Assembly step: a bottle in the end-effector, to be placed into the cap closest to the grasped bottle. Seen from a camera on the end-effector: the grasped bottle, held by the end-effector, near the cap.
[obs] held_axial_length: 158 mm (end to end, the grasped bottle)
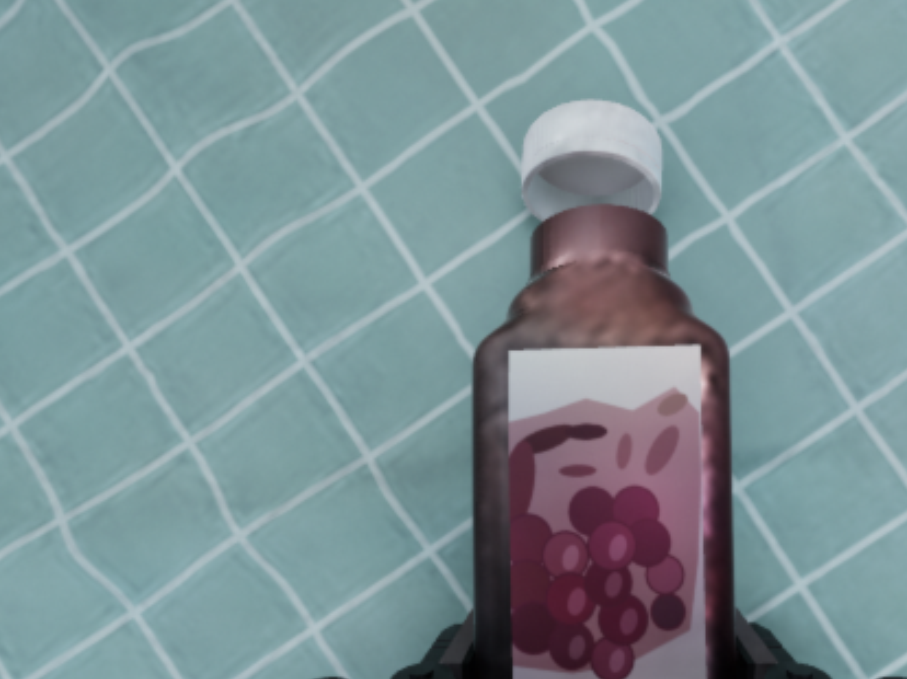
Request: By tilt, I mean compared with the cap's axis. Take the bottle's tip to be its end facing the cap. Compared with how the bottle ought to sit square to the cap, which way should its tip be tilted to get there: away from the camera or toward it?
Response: Toward it
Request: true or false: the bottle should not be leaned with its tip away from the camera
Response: true
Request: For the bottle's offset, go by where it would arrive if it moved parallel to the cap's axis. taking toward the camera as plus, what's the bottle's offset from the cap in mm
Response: +16 mm
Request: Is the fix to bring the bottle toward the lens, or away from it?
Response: Away from the lens, 16 mm.
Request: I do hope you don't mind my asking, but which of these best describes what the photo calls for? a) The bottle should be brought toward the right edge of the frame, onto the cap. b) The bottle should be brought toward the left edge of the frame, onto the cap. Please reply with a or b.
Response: b
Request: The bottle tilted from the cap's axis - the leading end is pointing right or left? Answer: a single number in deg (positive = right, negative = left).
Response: -3.1
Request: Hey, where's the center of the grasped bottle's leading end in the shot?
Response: (598, 246)
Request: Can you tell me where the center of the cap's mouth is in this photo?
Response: (590, 198)
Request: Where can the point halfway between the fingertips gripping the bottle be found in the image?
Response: (603, 641)
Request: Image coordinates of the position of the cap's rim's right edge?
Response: (654, 200)
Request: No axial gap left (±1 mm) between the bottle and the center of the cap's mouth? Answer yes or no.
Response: no
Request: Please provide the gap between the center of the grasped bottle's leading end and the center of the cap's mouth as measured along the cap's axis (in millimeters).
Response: 22
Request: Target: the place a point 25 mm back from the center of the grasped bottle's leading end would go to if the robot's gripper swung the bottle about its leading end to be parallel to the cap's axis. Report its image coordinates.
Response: (594, 341)
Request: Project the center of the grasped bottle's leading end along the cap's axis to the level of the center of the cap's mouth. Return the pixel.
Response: (601, 161)
